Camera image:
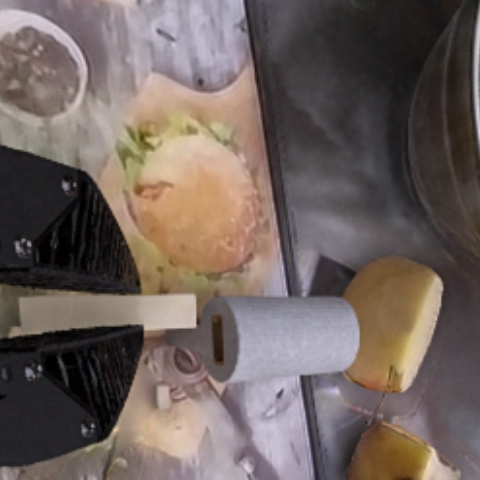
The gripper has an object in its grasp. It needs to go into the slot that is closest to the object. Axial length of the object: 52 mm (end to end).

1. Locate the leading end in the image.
[196, 310]
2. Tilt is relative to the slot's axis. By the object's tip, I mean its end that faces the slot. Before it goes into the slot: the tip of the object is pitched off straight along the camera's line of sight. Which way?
Toward the lens
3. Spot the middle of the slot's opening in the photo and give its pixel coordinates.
[217, 340]
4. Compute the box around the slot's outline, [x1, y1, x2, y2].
[212, 318, 223, 361]
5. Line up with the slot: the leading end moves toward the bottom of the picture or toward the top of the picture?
Down
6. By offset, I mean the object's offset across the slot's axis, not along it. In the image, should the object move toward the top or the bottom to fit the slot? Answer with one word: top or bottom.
bottom
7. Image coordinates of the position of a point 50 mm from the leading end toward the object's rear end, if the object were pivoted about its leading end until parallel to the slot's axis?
[30, 312]
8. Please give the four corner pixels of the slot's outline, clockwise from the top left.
[212, 318], [221, 318], [223, 361], [214, 360]
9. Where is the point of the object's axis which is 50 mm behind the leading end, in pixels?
[27, 314]
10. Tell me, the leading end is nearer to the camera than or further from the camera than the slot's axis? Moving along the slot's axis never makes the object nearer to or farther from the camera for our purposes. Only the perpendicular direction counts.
Further
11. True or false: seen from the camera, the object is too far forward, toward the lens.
False
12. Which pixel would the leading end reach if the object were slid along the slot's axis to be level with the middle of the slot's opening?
[213, 310]
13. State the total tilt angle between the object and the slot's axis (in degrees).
17.3°
